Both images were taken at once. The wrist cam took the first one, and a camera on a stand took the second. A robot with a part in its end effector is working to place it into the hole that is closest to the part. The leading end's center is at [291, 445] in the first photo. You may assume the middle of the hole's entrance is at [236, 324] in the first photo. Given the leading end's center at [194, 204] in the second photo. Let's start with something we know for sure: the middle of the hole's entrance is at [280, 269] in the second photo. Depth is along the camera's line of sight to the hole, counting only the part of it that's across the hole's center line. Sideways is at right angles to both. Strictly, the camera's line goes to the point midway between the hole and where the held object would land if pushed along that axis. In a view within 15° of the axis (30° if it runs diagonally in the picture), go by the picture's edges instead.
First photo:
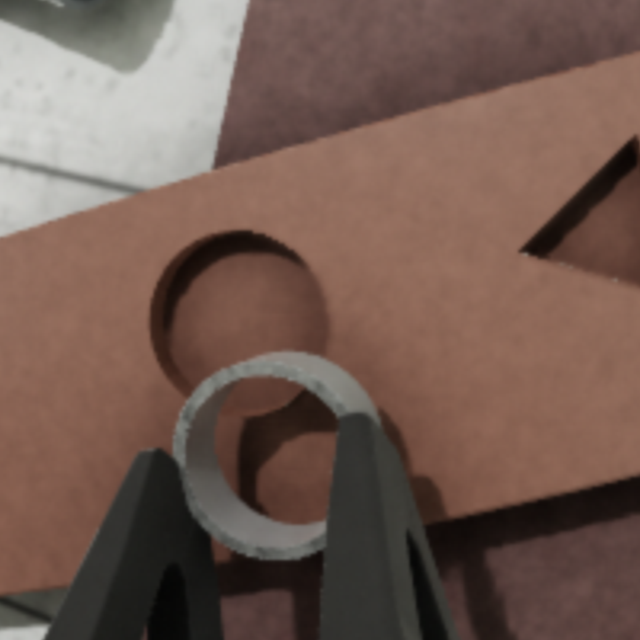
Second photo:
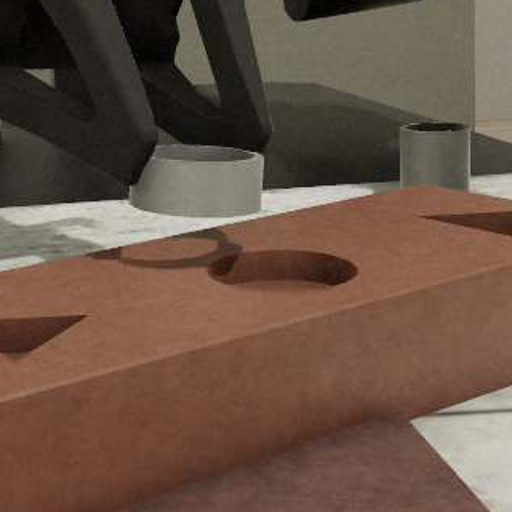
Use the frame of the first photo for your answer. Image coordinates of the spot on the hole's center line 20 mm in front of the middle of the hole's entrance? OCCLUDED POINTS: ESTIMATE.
[195, 338]
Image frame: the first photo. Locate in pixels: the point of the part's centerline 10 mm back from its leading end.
[268, 461]
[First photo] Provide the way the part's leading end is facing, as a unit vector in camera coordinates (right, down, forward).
[0.31, -0.06, 0.95]
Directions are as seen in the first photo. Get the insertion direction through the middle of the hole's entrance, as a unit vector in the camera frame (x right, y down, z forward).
[0.22, -0.06, 0.97]
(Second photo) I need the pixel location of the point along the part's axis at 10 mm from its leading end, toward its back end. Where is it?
[196, 158]
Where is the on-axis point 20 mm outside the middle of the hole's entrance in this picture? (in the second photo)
[277, 170]
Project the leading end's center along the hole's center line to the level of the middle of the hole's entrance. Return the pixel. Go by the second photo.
[196, 256]
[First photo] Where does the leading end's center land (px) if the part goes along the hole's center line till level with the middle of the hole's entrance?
[307, 430]
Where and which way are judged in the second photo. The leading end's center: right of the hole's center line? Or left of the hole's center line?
left
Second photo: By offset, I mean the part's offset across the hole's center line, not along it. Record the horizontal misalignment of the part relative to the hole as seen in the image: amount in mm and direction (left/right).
16.8 mm left
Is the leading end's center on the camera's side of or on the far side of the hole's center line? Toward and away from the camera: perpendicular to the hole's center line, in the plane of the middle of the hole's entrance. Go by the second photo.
far side
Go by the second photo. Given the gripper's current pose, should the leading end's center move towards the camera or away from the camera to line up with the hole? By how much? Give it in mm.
towards, 10.3 mm
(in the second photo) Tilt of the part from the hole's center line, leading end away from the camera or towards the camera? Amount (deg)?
towards, 2 degrees
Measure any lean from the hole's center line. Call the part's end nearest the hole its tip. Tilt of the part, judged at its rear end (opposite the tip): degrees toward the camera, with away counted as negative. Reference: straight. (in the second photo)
-2°
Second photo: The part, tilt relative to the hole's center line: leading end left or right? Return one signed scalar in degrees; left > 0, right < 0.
+5
